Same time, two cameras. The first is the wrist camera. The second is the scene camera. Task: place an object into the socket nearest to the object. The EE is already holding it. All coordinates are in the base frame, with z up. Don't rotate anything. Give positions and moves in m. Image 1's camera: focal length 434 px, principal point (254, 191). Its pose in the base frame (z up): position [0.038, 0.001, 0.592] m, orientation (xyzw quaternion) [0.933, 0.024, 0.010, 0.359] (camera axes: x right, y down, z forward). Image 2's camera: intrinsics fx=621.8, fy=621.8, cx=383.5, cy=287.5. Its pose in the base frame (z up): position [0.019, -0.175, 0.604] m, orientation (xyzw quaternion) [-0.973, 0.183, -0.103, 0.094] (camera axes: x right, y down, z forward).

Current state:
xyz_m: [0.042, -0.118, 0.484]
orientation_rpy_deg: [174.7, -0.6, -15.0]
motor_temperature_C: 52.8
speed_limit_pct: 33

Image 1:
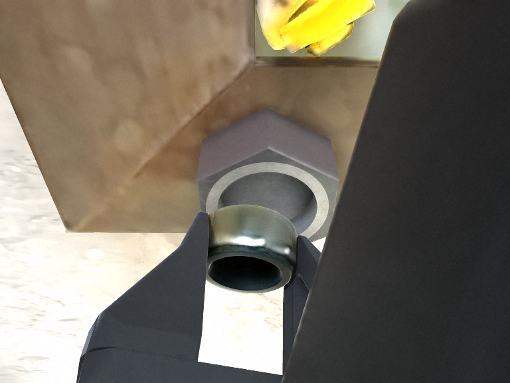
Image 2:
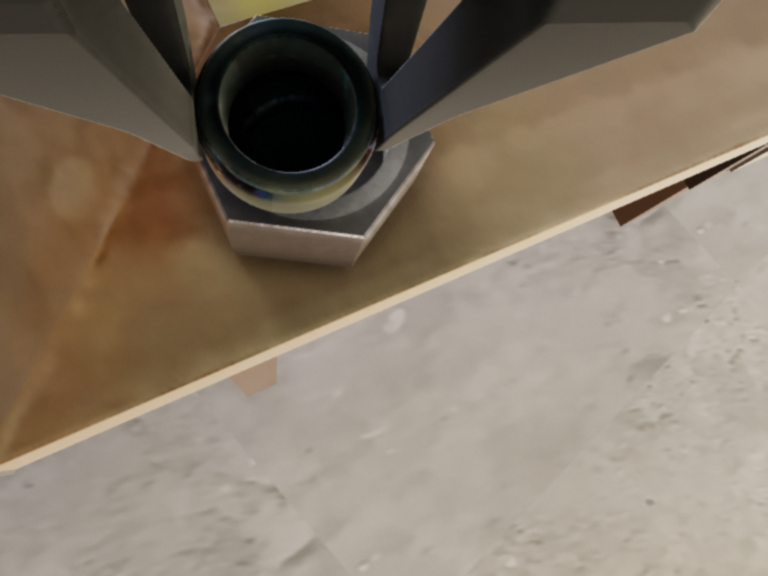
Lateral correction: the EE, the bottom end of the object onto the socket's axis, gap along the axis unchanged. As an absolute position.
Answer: [0.049, -0.114, 0.484]

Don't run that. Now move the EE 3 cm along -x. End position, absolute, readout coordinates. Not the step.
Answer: [0.012, -0.118, 0.484]
